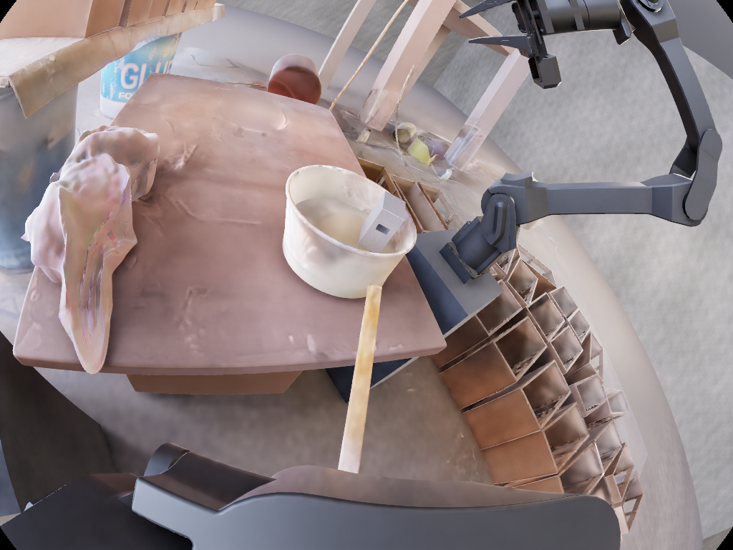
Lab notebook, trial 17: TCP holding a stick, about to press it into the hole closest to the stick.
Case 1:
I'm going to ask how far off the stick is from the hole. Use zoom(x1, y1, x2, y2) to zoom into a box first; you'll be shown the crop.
zoom(300, 190, 470, 360)
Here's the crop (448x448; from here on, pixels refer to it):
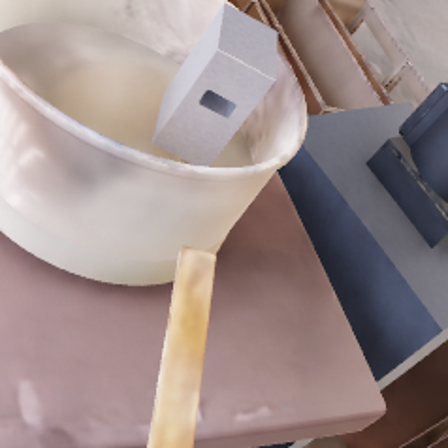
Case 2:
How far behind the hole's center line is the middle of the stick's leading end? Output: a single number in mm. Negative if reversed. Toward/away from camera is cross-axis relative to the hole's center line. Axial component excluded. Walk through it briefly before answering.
Leading end at (197, 254), hole at (217, 104)
Gap along the axis ≈ 74.9 mm
Pushed straight in, it lands at (218, 104)
Its miss has a component of 0.1 px toward the viewer
Scale that way ≈ 2.31 px/mm
Offset = 0.1 / 2.31 = 0.0 mm
So: 0.0
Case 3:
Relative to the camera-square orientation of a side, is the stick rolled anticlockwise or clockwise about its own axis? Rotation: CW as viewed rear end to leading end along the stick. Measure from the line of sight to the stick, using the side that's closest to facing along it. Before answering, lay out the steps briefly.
Across its leading end, its midline runs from (180, 249) to (214, 259)
Square to the camera, that would run from (179, 252) to (215, 257)
So it's rolled about 12° clockwise
So: clockwise
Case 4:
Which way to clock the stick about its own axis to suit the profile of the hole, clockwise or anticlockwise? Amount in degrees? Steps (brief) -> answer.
Across its leading end, its midline runs from (180, 249) to (214, 259)
Matched to the hole, that would run from (181, 247) to (212, 261)
So it's rolled about 12° anticlockwise
So: 12 deg clockwise
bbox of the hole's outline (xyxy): [197, 88, 237, 118]
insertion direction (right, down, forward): [0.12, -0.68, 0.72]
